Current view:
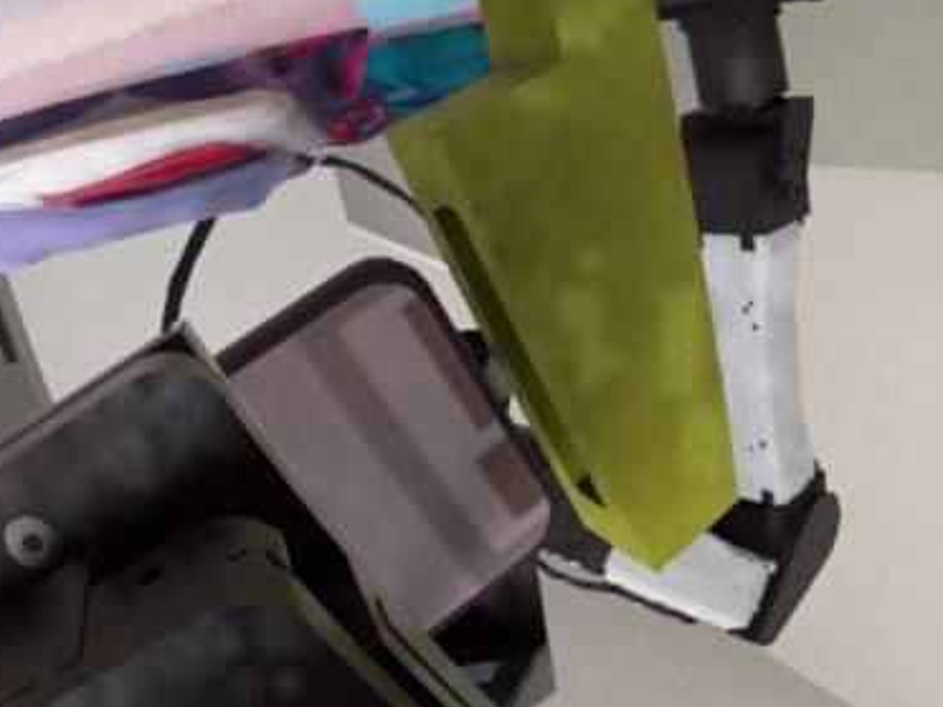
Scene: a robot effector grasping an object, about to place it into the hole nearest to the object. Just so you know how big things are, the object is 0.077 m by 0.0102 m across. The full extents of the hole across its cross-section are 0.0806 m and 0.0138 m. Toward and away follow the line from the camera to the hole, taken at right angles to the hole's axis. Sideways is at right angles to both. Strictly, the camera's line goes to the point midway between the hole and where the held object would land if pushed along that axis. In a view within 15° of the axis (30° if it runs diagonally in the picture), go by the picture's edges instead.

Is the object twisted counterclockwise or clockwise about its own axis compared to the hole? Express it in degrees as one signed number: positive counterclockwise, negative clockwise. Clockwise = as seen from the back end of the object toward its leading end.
2
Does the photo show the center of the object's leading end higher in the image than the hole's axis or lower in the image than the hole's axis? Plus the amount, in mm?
Higher, 0.3 mm
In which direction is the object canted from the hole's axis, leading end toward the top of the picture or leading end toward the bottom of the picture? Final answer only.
Up
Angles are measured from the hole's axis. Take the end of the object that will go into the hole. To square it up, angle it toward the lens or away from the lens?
Away from the lens
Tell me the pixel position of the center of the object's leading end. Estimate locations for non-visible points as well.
[490, 391]
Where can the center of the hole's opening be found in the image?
[523, 370]
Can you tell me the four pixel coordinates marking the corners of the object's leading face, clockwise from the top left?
[403, 256], [419, 262], [570, 508], [549, 493]
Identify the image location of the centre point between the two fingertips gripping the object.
[235, 563]
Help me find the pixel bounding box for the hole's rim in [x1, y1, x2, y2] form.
[428, 202, 608, 512]
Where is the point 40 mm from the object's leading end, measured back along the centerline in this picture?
[335, 504]
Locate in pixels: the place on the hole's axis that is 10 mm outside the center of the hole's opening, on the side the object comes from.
[485, 396]
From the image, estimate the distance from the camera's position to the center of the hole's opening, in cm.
17.1 cm
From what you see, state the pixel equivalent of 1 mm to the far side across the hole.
1.3
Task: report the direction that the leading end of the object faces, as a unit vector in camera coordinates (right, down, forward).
[0.75, -0.51, 0.42]
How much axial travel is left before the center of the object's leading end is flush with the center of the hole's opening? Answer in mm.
8.7 mm
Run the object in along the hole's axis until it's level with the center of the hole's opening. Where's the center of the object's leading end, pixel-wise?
[522, 368]
